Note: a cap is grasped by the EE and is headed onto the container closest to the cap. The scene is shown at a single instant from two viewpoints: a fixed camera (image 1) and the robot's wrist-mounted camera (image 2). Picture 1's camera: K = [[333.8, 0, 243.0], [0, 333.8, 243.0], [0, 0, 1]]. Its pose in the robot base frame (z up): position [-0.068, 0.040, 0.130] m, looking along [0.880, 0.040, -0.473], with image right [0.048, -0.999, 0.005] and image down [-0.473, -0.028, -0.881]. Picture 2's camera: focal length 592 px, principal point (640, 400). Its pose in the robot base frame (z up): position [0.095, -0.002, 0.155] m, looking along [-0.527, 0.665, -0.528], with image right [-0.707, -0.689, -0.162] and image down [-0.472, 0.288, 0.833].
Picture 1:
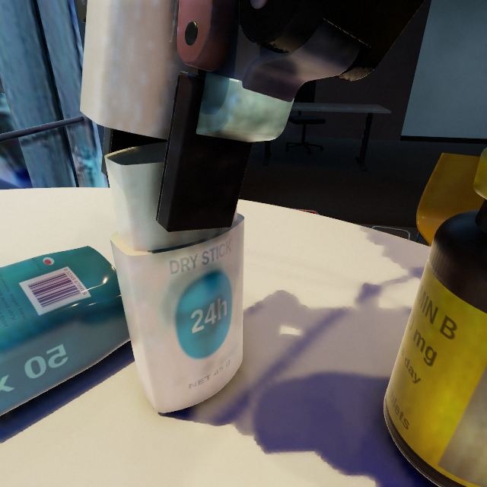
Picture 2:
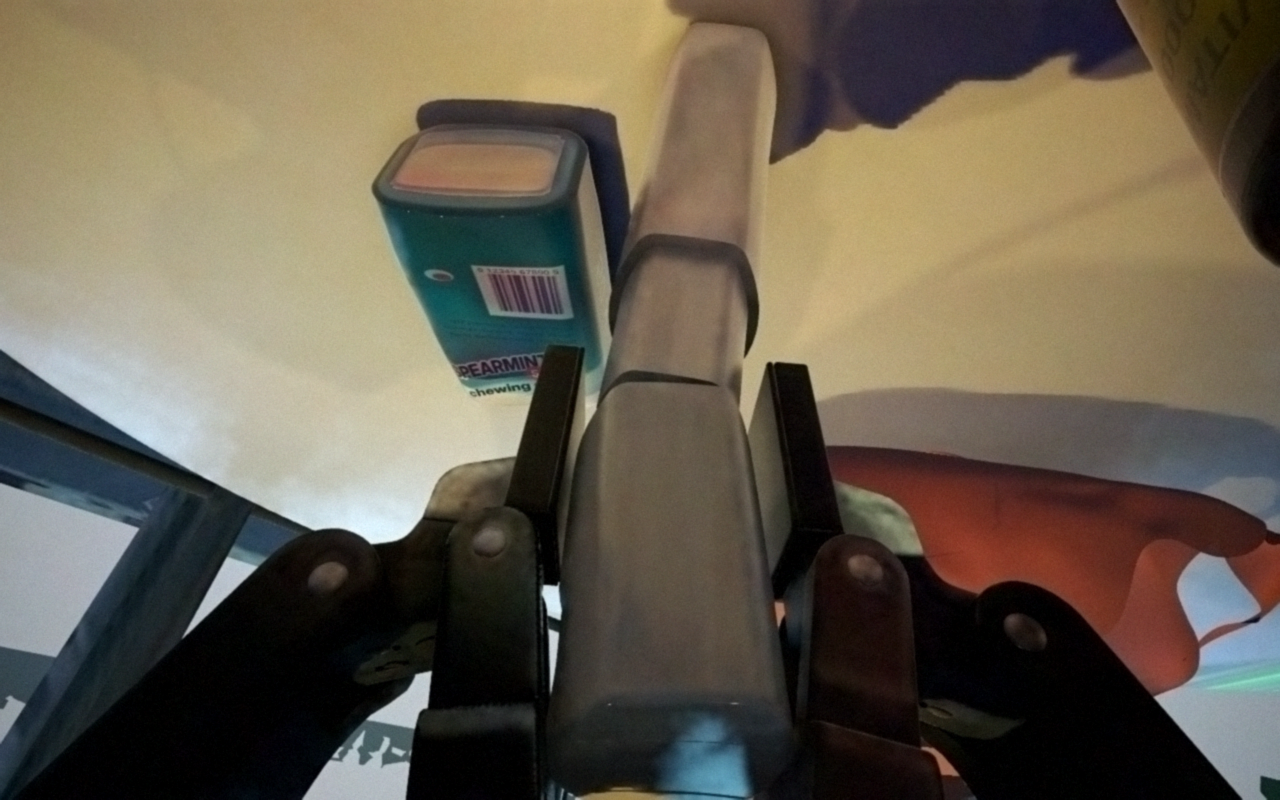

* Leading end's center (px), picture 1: (168, 129)
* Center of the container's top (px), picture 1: (175, 149)
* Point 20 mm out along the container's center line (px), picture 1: (168, 76)
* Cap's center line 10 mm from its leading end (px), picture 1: (174, 93)
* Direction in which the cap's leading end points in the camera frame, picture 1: [-0.27, 0.86, 0.42]
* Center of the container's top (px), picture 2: (663, 441)
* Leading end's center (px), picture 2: (660, 479)
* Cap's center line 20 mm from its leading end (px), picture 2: (662, 589)
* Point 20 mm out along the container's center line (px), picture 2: (645, 554)
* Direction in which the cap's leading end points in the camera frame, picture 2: [0.01, -0.70, 0.71]
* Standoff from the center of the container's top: 6 mm
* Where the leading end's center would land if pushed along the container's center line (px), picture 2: (665, 447)
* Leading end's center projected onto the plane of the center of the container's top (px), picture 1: (170, 150)
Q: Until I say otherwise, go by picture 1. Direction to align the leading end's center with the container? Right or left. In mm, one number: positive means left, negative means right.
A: -1
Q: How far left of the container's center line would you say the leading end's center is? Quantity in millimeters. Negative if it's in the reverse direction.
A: 1
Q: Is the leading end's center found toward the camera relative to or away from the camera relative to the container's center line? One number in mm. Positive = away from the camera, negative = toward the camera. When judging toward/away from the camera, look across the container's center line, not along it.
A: -1
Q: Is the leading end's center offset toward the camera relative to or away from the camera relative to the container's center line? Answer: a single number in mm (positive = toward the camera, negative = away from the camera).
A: 1
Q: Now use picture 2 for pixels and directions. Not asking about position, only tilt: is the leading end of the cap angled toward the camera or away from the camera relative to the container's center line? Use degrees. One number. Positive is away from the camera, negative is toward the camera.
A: 13
